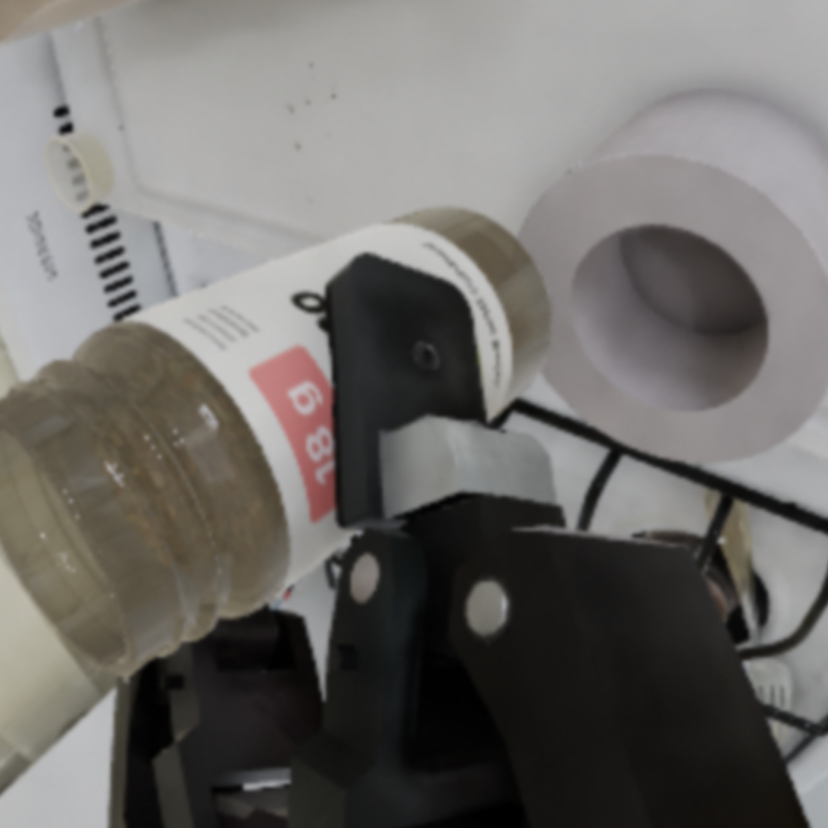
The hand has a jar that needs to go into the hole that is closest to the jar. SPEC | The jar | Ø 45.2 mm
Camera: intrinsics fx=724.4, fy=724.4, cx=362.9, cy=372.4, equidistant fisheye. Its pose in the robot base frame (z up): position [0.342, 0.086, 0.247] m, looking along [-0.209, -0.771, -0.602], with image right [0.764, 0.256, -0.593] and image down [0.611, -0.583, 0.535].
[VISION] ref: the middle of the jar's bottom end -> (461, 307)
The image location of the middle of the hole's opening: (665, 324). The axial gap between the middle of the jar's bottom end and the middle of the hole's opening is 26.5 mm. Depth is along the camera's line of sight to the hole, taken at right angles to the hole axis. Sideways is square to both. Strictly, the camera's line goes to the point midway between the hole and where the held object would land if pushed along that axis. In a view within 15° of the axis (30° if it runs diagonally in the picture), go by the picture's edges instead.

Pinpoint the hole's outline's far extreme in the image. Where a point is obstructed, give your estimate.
(609, 381)

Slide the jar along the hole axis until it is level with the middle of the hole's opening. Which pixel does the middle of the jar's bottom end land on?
(516, 255)

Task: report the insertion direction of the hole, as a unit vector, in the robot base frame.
[0.00, 0.00, -1.00]

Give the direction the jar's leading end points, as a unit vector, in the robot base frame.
[0.10, -0.18, -0.98]

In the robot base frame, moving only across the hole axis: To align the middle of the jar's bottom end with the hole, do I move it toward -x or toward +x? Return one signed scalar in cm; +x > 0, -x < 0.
3.8

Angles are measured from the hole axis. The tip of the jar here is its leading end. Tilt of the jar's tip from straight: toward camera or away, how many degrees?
Away, 10°

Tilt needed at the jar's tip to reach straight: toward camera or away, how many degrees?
Toward, 10°
